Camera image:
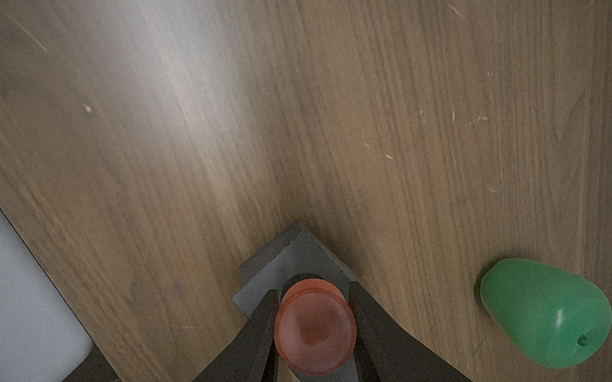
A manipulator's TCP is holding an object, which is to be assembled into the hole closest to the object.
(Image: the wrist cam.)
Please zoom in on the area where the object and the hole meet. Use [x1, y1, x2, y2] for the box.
[260, 240, 390, 370]
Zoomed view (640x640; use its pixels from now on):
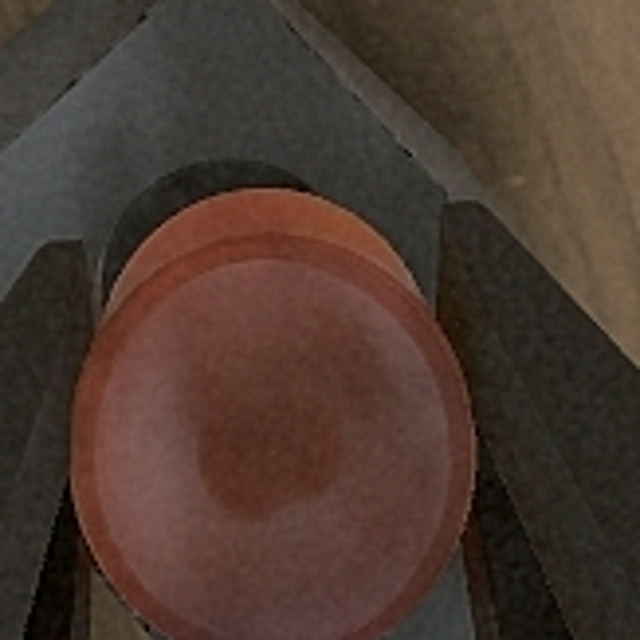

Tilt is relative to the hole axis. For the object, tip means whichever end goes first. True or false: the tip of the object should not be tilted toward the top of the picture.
True
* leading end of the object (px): (265, 362)
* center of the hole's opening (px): (230, 300)
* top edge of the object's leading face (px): (265, 187)
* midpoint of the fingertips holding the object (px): (262, 287)
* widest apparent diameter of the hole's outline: 289 px
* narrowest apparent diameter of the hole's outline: 273 px
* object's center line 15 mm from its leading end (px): (269, 409)
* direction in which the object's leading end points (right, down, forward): [0.01, 0.18, 0.98]
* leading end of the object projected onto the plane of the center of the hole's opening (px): (255, 297)
